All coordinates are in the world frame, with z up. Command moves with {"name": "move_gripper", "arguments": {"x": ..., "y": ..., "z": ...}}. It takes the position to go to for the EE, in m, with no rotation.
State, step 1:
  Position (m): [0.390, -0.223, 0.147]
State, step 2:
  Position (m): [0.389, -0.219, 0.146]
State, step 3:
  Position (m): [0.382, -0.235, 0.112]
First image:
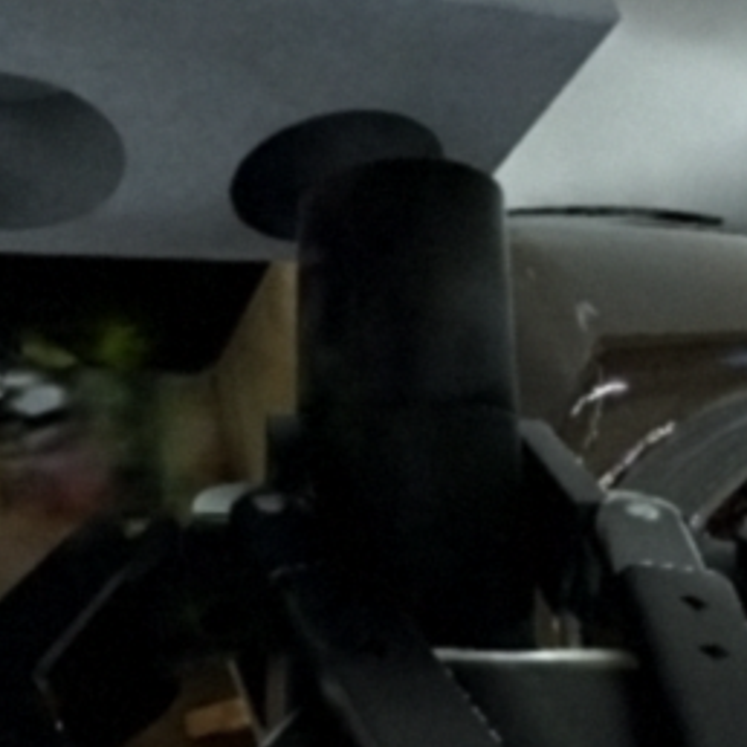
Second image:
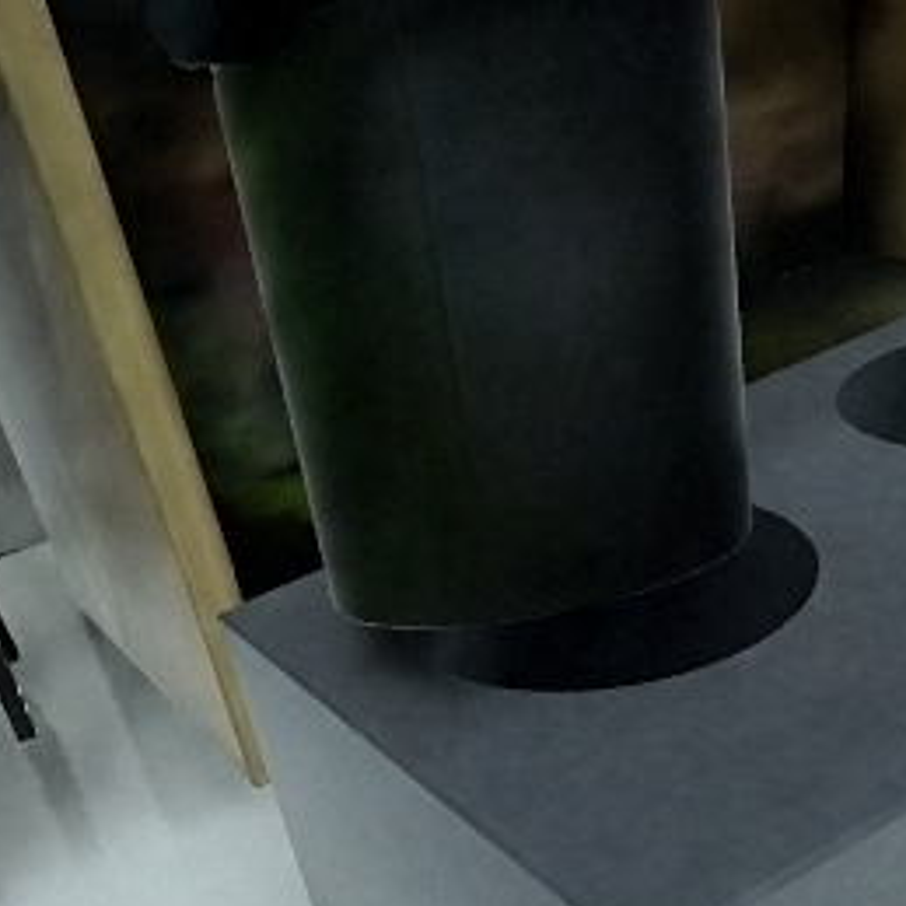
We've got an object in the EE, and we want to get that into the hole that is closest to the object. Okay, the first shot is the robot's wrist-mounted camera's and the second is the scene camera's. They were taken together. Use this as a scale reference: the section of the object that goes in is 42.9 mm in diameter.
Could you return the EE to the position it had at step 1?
{"name": "move_gripper", "arguments": {"x": 0.390, "y": -0.223, "z": 0.147}}

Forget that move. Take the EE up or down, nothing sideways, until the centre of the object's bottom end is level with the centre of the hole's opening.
{"name": "move_gripper", "arguments": {"x": 0.382, "y": -0.235, "z": 0.104}}
